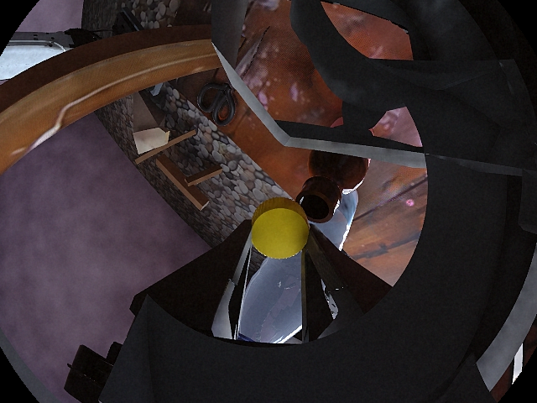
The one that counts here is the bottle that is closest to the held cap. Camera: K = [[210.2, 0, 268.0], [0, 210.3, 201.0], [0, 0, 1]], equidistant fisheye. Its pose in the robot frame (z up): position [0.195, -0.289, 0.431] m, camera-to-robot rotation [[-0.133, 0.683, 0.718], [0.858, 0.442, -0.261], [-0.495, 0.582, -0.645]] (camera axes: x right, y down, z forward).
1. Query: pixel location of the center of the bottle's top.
(314, 207)
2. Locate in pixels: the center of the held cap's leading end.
(279, 223)
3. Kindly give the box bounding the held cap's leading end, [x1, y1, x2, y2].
[251, 196, 306, 246]
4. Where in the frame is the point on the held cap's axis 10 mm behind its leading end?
(279, 231)
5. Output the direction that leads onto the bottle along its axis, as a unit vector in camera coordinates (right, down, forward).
[0.50, -0.58, 0.64]
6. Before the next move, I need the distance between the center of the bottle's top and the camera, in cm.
12.9 cm
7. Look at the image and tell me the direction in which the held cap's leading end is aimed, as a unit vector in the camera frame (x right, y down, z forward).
[0.02, -0.34, 0.94]
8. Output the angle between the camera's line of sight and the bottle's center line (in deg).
44
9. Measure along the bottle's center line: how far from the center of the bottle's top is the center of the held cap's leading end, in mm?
21.0 mm
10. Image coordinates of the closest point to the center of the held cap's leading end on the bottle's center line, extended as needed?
(300, 230)
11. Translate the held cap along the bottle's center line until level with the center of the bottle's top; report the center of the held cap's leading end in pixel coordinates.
(294, 201)
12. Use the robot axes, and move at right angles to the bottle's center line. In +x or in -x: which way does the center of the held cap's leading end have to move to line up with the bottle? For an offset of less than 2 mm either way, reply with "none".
-x
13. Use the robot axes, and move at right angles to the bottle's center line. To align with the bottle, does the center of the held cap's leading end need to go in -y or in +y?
+y
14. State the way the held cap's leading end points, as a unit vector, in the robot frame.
[0.45, -0.38, -0.81]
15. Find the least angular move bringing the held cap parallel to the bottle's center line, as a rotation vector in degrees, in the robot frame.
[23, 27, 0]
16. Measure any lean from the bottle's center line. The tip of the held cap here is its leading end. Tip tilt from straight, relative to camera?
31° away from the camera.
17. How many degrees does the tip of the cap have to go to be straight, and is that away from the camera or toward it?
31°, toward the camera
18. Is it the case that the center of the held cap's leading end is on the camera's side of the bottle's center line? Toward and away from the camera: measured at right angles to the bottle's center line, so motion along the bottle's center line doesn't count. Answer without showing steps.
no
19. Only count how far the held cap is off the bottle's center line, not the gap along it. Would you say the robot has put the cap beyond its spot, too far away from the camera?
Yes
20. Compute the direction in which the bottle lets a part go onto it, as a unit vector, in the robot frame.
[0.00, 0.00, -1.00]
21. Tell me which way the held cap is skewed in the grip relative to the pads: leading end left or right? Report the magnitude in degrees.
0°
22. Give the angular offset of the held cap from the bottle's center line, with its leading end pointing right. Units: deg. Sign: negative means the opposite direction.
-18
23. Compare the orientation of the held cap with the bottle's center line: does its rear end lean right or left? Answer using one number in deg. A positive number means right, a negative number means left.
18
